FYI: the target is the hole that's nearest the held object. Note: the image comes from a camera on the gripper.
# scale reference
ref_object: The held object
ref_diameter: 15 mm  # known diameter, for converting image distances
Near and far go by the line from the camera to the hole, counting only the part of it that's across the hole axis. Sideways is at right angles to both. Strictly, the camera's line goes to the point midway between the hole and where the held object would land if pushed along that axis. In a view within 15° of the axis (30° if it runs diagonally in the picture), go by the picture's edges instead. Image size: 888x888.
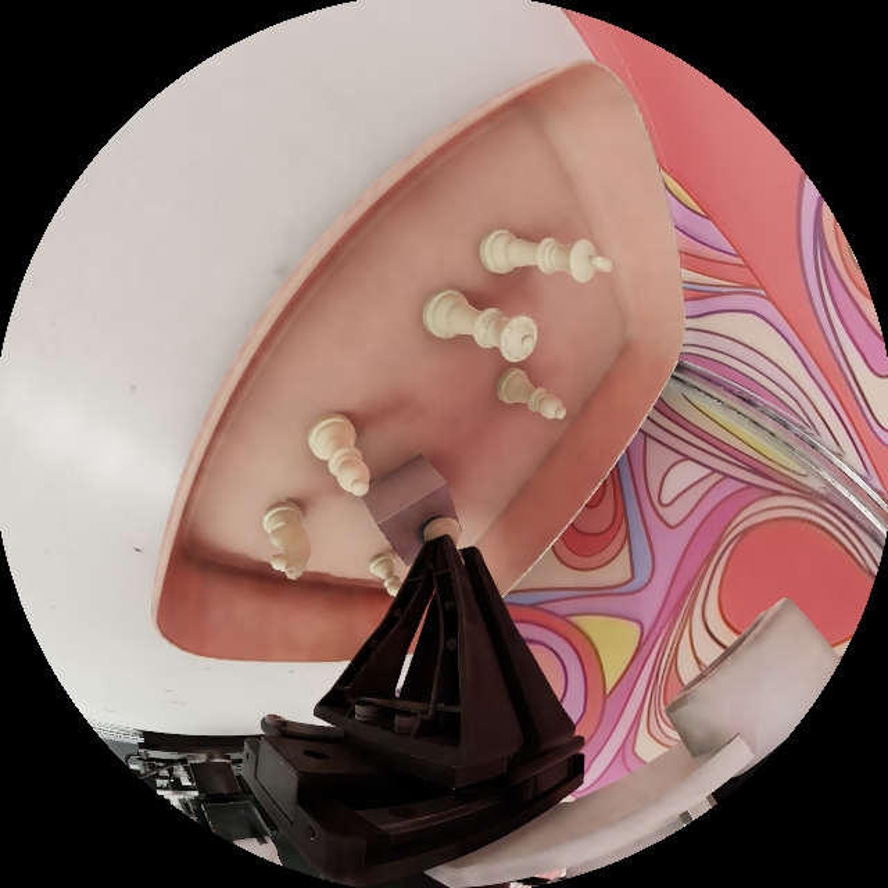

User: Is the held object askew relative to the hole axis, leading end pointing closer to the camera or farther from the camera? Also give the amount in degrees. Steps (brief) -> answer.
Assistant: Leading end at [441, 530]
10 mm back along its center line: [447, 547]
If it were straight, that would be at [454, 546]
The difference has a component of 2.6 px closer to the camera
At about 1.21 px/mm, that's 2.6 / 1.21 = 2.1 mm
Its rear end leans asin(2.1 / 10) = 12° that way, so its leading end points farther from the camera
So: Farther, 12°

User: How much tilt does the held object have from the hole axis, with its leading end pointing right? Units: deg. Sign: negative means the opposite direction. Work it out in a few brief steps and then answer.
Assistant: Leading end at [441, 530]
10 mm back along its center line: [447, 547]
If it were straight, that would be at [454, 546]
The difference has a component of 6.5 px left
At about 2.51 px/mm, that's 6.5 / 2.51 = 2.6 mm
Its rear end leans asin(2.6 / 10) = 15° that way, so its leading end points right
So: 15

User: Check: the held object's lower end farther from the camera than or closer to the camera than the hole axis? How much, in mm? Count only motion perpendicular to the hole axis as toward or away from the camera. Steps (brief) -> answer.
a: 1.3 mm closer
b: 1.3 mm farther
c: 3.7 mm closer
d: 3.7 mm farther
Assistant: Leading end at [441, 530], hole at [432, 530]
Gap along the axis ≈ 5.4 mm
Pushed straight in, it lands at [435, 522]
Its miss has a component of 4.8 px closer to the camera
Scale that way ≈ 1.29 px/mm
Offset = 4.8 / 1.29 = 3.7 mm
So: c

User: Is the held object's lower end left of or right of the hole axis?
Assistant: Right

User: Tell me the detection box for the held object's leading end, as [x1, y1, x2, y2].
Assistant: [423, 517, 458, 542]

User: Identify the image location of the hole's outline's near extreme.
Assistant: [425, 521]

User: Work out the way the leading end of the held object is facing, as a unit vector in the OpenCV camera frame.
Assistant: [-0.22, -0.48, 0.85]

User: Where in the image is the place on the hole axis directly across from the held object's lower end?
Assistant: [438, 538]

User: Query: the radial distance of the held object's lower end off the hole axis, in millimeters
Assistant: 4.8 mm
